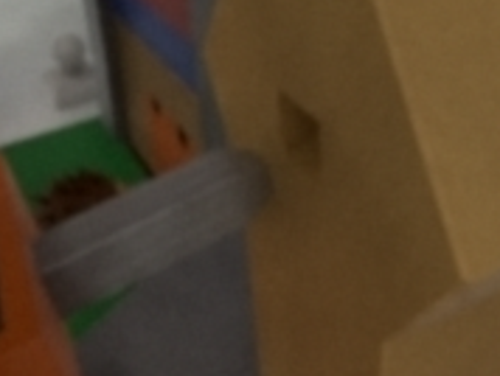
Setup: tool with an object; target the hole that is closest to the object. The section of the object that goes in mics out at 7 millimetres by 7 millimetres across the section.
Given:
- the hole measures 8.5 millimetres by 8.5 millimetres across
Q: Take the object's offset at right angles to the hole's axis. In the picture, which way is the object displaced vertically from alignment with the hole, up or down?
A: Down

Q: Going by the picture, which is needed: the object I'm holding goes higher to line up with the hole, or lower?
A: higher

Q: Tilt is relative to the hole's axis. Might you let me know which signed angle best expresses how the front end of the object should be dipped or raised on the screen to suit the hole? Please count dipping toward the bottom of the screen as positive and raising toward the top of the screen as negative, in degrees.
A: +6°

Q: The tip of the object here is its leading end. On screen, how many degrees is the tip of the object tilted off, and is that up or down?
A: 6°, up

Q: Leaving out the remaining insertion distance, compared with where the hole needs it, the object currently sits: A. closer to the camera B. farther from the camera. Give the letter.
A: B

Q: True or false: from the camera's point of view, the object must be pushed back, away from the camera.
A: False

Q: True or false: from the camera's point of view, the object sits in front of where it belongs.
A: False

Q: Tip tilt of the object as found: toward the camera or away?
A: As found, the tip is tilted 10° toward the camera.

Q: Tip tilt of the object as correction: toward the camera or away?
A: As correction, the tip should be tilted 10° away from the camera.

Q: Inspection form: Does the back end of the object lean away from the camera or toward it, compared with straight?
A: The back end leans 10° away from the camera.
